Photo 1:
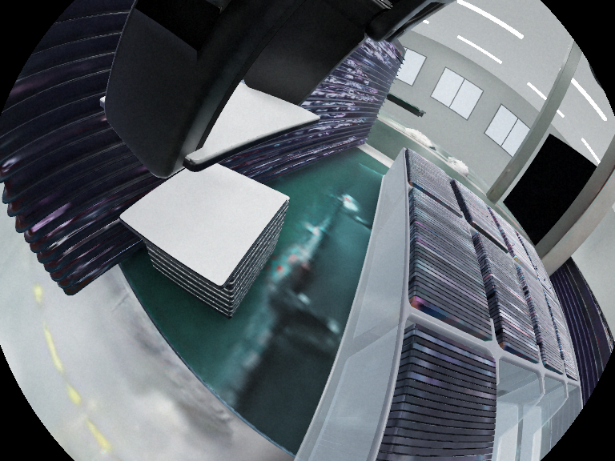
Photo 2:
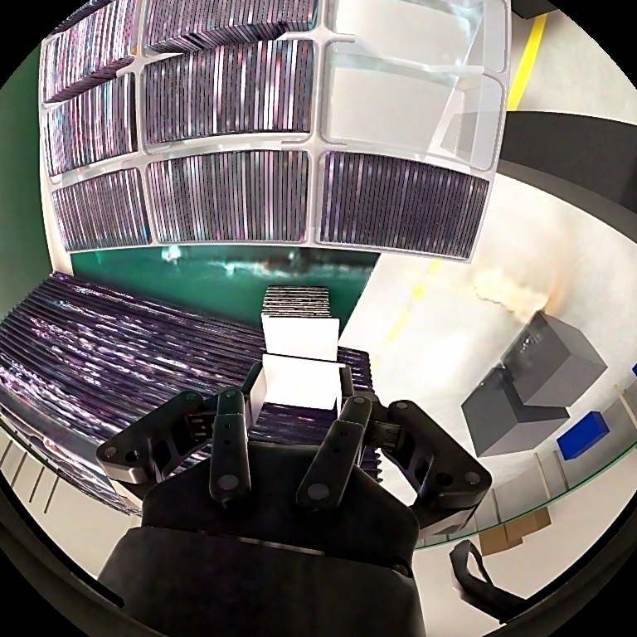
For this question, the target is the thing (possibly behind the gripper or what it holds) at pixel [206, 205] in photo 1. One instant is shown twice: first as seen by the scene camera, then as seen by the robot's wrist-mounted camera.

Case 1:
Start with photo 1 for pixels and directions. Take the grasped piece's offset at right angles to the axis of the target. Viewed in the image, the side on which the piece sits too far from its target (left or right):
Left
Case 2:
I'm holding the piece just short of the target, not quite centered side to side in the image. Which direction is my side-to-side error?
Leftward.
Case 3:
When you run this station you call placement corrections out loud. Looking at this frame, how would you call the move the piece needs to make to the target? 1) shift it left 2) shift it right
2
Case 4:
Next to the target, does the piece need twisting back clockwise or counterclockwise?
counterclockwise
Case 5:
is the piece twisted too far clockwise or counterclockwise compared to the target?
clockwise
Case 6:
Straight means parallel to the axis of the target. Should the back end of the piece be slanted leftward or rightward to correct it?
It should be slanted leftward.
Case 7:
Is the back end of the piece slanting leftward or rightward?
It slants rightward.
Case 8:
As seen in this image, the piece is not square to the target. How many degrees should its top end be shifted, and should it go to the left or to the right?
2 degrees, to the left
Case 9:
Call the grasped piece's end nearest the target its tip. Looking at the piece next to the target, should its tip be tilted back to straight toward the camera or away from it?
Its tip should be tilted back toward the camera.
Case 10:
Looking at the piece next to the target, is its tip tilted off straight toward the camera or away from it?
Its tip is tilted off away from the camera.
